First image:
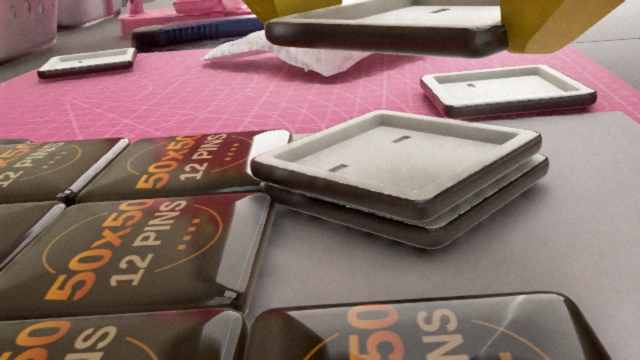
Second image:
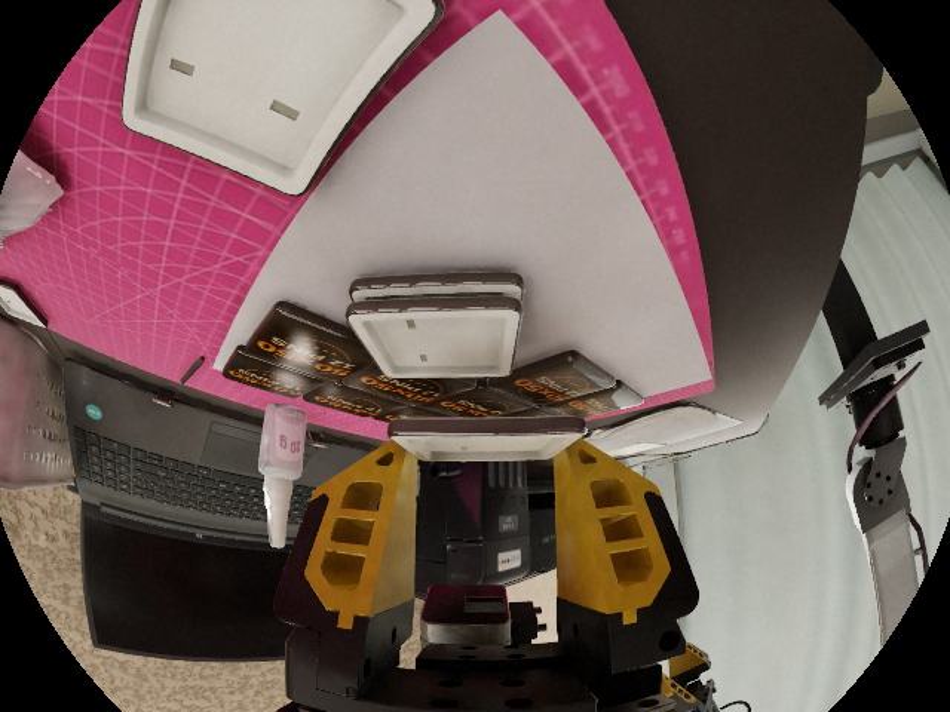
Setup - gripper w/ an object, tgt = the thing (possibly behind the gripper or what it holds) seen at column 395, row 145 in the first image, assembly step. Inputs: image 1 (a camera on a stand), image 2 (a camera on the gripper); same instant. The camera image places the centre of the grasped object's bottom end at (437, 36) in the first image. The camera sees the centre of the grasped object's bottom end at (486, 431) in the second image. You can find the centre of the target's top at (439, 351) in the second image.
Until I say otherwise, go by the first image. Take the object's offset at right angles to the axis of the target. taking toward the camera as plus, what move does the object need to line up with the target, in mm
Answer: -11.5 mm
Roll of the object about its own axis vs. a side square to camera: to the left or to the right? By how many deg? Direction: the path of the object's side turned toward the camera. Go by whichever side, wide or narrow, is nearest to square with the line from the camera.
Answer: left, 34°
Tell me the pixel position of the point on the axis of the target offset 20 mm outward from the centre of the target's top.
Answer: (391, 58)
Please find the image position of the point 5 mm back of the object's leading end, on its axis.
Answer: (437, 10)
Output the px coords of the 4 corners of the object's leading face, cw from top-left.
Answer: (271, 52), (410, 16), (604, 20), (481, 69)
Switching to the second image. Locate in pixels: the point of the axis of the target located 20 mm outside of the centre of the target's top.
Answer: (437, 410)
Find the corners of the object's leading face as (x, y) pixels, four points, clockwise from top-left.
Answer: (392, 412), (580, 409), (547, 442), (423, 444)
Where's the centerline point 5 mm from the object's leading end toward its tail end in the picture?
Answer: (486, 447)
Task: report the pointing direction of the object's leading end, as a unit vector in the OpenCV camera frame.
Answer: [0.00, -0.91, 0.41]
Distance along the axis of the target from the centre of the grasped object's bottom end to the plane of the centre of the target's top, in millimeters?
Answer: 26.0 mm
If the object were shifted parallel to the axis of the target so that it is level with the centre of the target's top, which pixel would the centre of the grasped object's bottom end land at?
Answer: (484, 355)
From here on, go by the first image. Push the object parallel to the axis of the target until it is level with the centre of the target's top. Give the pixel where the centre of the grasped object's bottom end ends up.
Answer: (440, 160)
